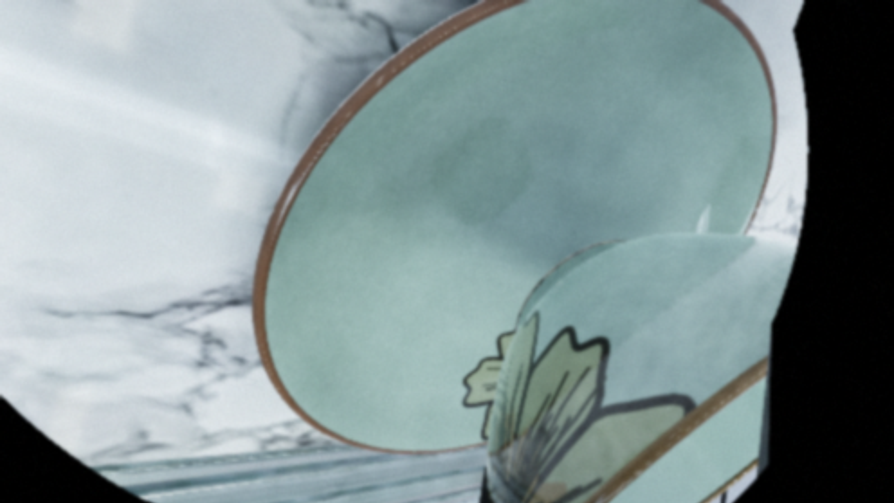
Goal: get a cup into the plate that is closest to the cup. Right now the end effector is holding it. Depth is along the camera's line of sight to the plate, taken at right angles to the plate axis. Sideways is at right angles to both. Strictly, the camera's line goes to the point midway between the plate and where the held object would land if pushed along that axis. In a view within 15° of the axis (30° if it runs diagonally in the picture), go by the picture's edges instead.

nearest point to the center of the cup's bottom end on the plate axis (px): (596, 327)
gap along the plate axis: 18.5 mm
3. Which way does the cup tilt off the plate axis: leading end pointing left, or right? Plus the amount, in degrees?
1 degree left
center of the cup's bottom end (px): (583, 302)
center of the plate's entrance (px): (571, 294)
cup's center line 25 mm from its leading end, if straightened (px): (627, 357)
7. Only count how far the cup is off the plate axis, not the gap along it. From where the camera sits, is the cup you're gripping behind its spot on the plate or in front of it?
In front
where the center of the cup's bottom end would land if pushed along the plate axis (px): (555, 268)
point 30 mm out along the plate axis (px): (614, 349)
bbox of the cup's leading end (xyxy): [513, 238, 646, 356]
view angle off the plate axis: 56 degrees
